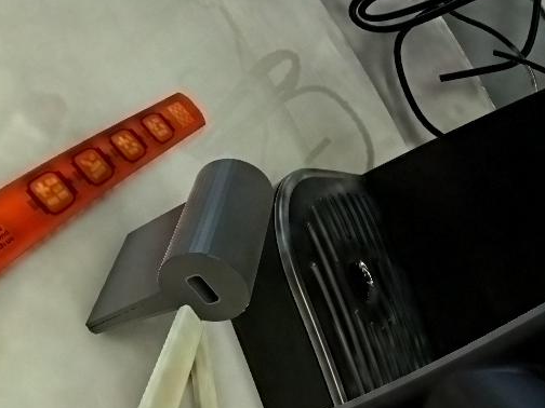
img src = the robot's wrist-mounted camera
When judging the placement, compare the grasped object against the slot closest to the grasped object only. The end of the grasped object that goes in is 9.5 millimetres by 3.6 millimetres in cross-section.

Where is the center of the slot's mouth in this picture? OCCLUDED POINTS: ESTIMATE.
(203, 289)
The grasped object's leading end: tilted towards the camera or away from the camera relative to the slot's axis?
away
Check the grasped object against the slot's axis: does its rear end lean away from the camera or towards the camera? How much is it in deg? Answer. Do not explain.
15 degrees towards
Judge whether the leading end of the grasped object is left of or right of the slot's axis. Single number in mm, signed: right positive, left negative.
-0.6
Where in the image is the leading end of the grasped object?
(192, 315)
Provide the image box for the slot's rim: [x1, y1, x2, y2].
[184, 274, 220, 304]
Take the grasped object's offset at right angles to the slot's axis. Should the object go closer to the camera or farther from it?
Closer
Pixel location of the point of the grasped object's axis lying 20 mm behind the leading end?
(177, 356)
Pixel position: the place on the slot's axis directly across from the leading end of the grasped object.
(196, 309)
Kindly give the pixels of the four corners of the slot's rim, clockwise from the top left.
(184, 279), (198, 274), (220, 299), (207, 304)
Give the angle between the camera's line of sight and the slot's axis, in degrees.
47
